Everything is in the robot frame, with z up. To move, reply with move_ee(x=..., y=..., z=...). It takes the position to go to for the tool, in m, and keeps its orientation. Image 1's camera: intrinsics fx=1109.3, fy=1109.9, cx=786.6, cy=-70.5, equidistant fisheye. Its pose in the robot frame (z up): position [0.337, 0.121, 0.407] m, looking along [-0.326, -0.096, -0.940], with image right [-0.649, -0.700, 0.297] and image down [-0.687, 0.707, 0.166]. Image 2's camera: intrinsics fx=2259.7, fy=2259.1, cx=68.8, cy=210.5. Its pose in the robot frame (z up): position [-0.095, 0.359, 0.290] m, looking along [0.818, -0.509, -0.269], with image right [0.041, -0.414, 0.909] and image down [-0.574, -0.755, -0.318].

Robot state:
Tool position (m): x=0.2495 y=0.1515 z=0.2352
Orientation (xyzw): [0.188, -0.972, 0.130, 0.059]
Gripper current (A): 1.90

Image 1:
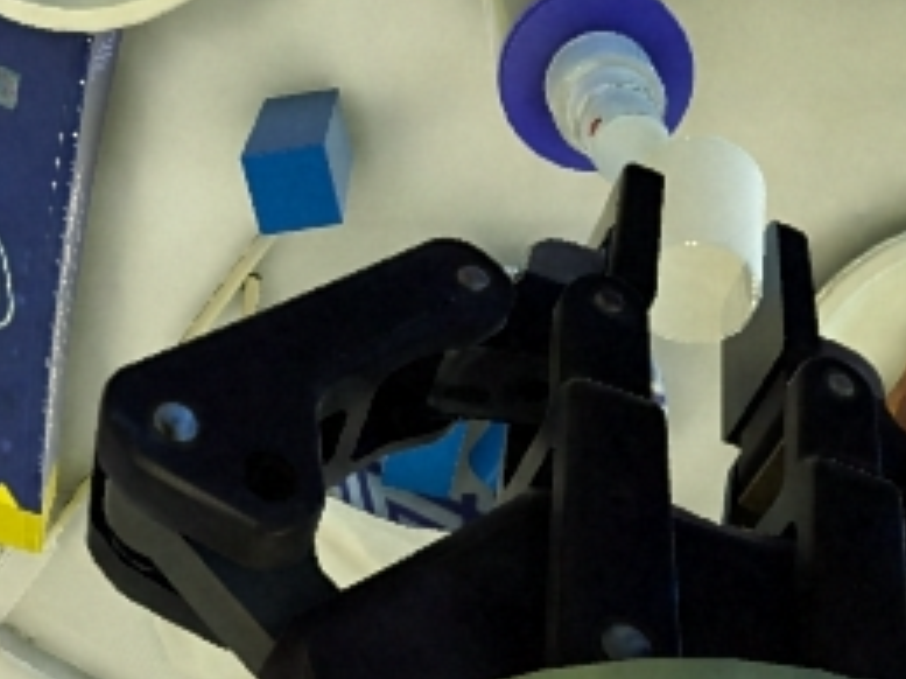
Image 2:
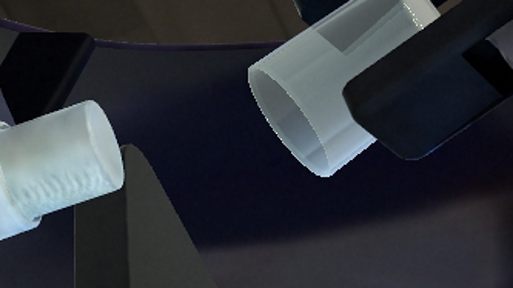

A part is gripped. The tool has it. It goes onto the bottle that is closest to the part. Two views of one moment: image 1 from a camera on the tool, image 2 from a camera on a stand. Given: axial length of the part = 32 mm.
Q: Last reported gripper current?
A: 1.90 A
